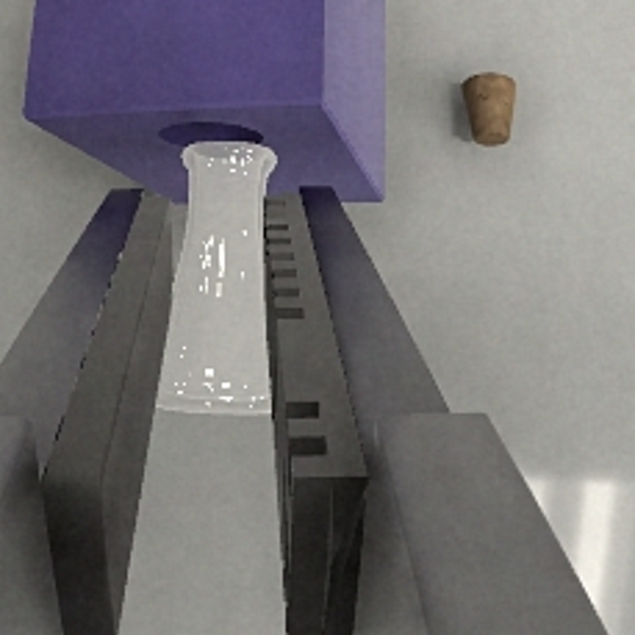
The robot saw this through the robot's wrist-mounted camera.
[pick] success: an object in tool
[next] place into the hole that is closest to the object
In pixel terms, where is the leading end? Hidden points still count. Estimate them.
(229, 150)

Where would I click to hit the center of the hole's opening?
(210, 136)

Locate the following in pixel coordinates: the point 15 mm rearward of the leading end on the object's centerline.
(223, 286)

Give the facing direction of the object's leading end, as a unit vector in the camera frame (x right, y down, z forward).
[0.05, -0.99, 0.10]

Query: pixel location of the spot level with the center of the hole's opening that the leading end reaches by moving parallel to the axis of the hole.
(230, 128)

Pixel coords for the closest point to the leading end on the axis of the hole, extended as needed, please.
(209, 158)

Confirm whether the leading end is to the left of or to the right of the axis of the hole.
right

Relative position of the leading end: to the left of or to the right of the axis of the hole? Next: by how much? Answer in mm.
2.3 mm right

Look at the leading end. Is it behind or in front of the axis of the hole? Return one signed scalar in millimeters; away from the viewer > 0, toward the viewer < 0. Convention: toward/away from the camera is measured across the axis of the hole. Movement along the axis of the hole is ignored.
-4.0

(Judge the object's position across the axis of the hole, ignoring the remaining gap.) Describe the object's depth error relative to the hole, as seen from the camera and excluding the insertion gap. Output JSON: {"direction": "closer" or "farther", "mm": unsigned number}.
{"direction": "closer", "mm": 4.0}
